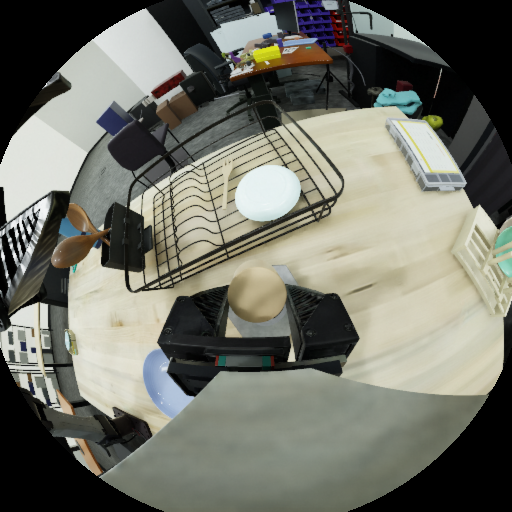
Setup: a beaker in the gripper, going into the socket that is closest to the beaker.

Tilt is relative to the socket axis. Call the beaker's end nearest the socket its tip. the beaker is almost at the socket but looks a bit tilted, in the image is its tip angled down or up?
its tip is angled up.
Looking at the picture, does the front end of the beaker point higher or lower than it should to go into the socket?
higher
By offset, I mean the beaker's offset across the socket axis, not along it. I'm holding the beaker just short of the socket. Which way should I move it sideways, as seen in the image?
Right.
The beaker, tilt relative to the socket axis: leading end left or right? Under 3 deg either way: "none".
none
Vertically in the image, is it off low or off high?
High
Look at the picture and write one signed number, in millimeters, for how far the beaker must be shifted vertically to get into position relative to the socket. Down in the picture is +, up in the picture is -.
+32.5 mm
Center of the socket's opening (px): x=265, y=304
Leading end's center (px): x=255, y=282
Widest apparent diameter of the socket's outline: 45 px
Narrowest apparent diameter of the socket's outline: 43 px
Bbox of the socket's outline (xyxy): [242, 282, 287, 325]
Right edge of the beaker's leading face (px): x=278, y=281
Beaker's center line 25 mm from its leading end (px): x=256, y=287
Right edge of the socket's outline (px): x=287, y=304
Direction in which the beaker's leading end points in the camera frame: [-0.03, -0.11, 0.99]
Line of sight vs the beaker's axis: 14.4 deg
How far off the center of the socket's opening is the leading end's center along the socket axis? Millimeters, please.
Unclear when looking along the axis: roughly 0 to 27 mm. A look from the side would help.
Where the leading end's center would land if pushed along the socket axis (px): x=255, y=281
